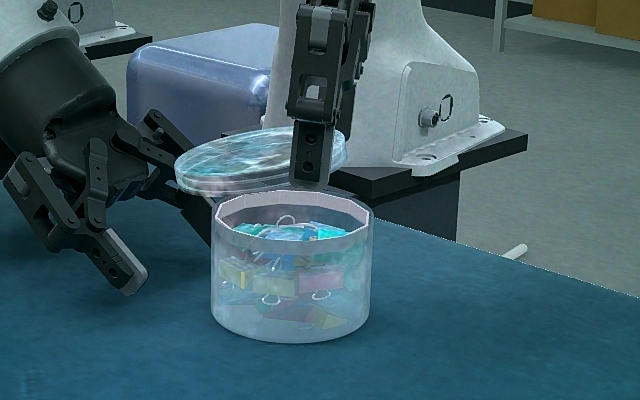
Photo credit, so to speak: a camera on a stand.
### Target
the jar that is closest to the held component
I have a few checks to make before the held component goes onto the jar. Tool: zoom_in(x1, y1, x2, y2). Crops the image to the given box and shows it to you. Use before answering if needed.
zoom_in(140, 0, 480, 340)
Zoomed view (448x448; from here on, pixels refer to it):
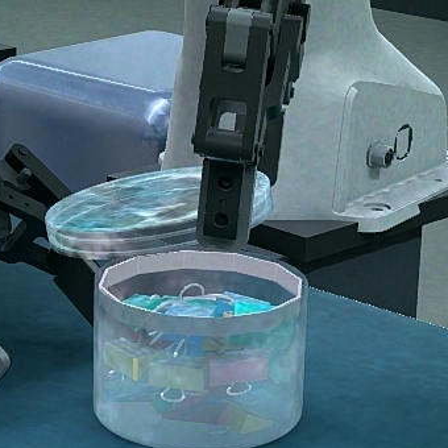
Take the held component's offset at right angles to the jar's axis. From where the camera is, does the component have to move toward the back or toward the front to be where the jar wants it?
back
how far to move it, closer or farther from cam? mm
farther, 4.0 mm
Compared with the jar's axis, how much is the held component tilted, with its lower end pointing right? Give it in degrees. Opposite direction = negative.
10.7
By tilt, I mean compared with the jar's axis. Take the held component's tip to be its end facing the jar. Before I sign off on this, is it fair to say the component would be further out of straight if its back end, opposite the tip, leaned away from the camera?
Yes
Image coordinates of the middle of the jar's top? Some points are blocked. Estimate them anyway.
(201, 282)
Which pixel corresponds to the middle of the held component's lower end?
(161, 223)
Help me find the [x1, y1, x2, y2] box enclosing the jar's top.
[100, 251, 301, 317]
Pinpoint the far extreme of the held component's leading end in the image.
(164, 195)
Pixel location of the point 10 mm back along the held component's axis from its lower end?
(157, 202)
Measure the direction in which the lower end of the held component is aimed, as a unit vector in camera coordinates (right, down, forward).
[0.15, 0.95, 0.28]
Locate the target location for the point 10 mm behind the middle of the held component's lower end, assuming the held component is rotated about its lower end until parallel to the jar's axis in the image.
(162, 202)
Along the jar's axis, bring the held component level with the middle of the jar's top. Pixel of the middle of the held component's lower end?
(160, 284)
